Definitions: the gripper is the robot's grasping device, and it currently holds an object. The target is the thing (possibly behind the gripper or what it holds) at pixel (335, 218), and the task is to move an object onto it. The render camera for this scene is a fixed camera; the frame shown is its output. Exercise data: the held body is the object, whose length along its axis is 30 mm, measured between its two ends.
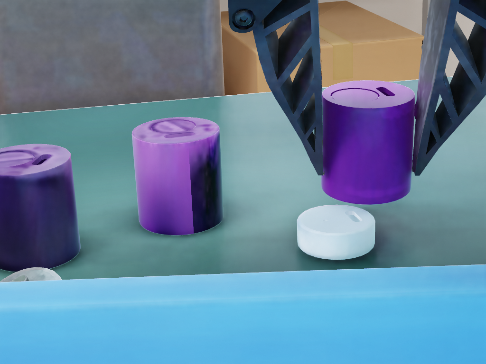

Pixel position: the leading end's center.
[365, 186]
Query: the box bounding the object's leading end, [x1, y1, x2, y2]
[321, 170, 410, 205]
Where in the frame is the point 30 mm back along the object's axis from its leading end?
[368, 93]
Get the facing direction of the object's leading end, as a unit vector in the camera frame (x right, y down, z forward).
[0.03, 0.92, 0.39]
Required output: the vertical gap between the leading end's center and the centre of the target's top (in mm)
4 mm
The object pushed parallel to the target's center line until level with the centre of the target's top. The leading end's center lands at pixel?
[365, 199]
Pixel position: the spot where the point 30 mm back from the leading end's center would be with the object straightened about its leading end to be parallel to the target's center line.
[366, 92]
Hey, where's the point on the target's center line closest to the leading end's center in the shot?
[335, 205]
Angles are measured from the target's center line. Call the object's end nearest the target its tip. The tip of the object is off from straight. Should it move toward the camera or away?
toward
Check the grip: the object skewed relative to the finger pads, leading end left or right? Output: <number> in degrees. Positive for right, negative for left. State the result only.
1
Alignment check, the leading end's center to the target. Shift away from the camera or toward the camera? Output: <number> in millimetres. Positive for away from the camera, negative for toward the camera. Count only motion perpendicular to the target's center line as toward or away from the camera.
-15
